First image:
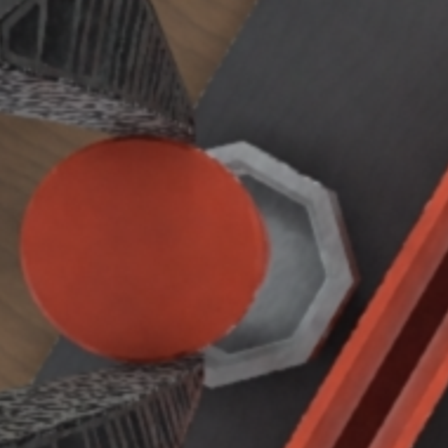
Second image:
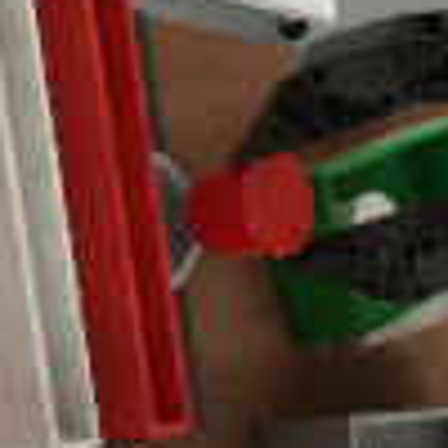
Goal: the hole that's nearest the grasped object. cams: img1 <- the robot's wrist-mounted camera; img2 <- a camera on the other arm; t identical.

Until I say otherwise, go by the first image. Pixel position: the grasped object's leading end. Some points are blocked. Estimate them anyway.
(189, 248)

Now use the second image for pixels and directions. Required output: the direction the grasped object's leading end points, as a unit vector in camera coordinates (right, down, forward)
[-0.77, 0.02, 0.64]

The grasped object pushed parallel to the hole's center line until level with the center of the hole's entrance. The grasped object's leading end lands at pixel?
(158, 227)

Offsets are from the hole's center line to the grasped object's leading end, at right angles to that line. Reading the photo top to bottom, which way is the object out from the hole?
Toward the bottom

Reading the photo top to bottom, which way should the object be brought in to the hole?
Toward the top

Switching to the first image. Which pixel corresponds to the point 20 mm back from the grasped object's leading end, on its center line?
(163, 249)

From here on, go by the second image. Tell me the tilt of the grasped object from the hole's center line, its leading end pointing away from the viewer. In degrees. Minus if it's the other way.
1

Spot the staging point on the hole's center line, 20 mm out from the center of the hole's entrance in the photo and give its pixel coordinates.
(189, 211)

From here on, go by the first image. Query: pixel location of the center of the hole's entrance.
(227, 264)

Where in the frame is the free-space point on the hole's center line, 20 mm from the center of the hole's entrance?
(205, 266)

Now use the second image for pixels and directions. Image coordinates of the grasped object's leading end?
(214, 215)

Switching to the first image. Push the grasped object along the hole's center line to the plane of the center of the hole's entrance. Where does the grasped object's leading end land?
(225, 247)

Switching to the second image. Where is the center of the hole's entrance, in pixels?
(153, 219)

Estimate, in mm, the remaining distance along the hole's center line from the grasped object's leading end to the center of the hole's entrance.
30.8 mm
